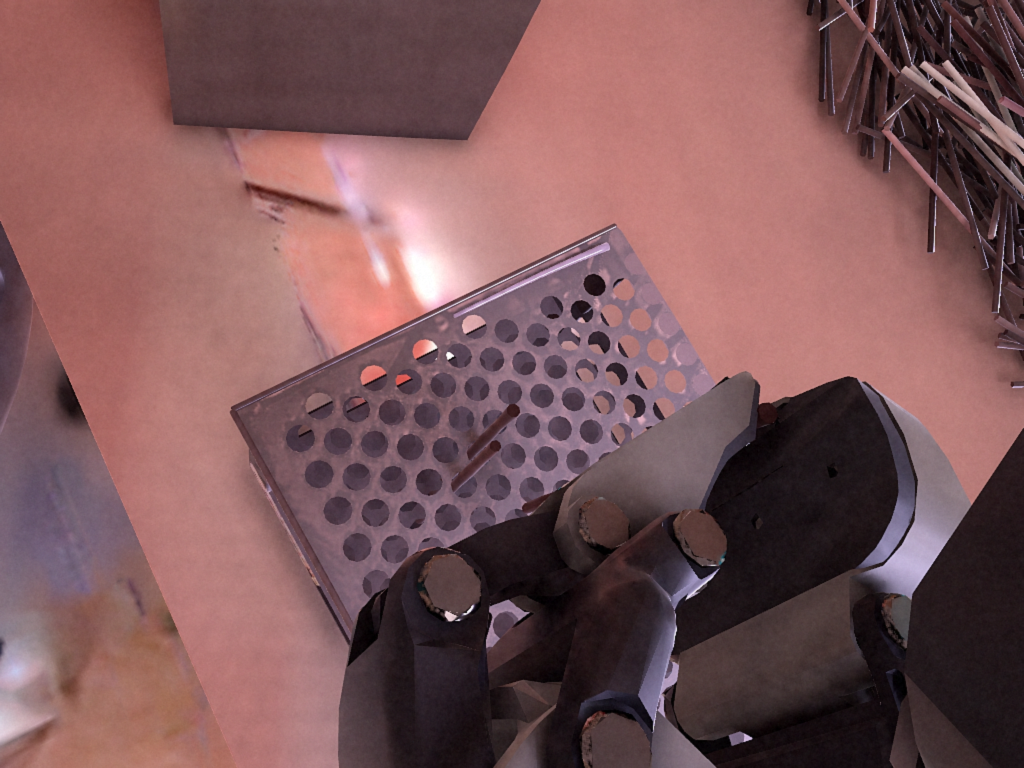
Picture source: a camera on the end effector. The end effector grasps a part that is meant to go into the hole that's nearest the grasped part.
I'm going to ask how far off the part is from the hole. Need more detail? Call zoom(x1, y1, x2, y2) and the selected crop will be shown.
zoom(480, 470, 580, 570)
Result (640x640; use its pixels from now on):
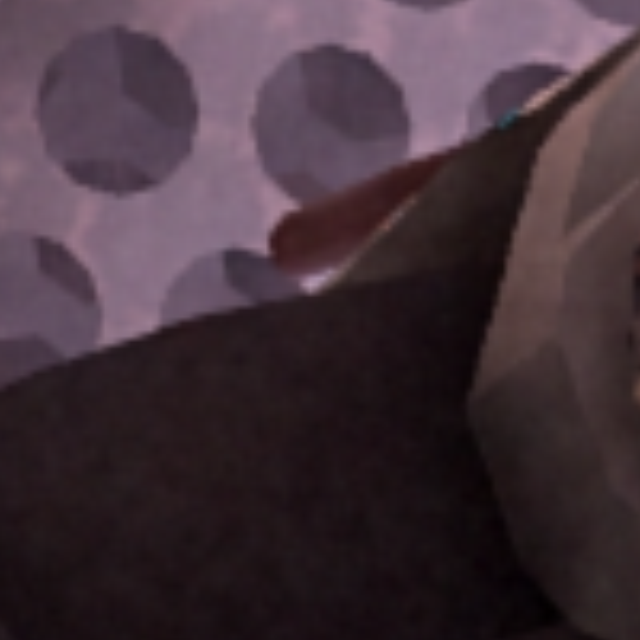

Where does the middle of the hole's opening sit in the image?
(238,334)

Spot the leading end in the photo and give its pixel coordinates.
(301,246)

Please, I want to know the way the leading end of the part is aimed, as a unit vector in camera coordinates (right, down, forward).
[-0.31, 0.27, 0.91]

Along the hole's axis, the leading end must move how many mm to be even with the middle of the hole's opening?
11.2 mm

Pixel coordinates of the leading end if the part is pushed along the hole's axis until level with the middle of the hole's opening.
(229,275)

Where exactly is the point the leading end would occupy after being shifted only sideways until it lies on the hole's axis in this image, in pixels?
(311,308)

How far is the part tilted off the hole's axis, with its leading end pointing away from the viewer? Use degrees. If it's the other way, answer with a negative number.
-2
